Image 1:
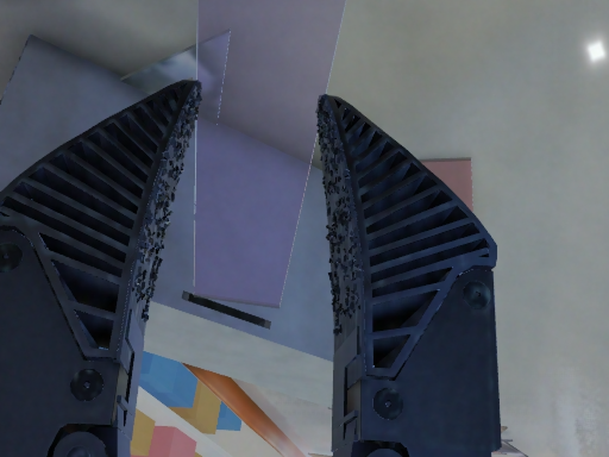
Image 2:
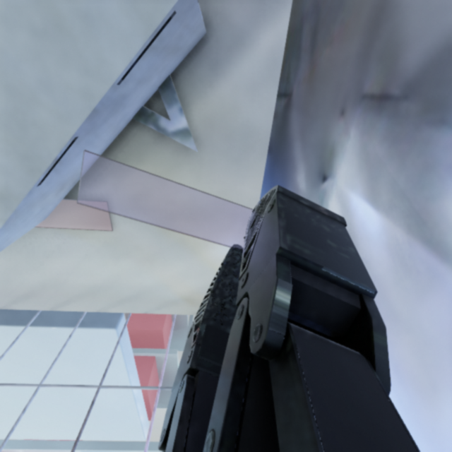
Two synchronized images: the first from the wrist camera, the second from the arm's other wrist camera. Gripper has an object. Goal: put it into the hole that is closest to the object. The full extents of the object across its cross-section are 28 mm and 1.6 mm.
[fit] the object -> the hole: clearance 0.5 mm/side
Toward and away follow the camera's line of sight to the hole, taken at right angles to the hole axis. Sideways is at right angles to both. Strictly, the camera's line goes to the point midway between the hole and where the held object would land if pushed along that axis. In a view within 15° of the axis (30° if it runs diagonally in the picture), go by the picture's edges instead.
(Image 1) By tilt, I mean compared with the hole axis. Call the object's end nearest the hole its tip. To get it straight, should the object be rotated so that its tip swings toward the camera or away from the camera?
Toward the camera
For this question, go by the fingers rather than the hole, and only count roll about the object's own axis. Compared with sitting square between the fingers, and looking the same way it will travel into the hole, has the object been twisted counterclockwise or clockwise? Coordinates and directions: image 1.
clockwise
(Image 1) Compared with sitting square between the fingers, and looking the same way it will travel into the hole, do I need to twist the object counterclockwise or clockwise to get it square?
counterclockwise
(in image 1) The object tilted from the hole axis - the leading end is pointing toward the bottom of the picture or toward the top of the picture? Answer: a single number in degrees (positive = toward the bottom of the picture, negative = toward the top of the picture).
22
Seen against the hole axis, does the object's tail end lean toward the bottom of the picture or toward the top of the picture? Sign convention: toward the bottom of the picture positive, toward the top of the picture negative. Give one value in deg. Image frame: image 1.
-22
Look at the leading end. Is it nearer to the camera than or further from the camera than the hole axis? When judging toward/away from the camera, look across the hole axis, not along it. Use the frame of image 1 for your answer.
Nearer
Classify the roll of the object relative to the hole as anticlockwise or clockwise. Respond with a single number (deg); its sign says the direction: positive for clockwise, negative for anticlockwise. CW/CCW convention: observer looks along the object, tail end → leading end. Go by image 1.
0
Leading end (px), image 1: (236, 300)
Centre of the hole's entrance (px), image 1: (227, 310)
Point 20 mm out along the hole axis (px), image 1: (255, 292)
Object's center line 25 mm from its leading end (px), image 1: (241, 259)
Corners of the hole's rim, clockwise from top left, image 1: (189, 293), (265, 319), (264, 326), (188, 300)
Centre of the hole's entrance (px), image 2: (56, 162)
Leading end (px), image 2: (80, 177)
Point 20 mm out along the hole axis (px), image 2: (94, 192)
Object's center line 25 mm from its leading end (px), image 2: (134, 195)
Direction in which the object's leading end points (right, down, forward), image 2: [-0.91, -0.29, -0.30]
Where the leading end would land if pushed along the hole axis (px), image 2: (58, 159)
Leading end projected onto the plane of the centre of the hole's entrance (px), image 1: (221, 310)
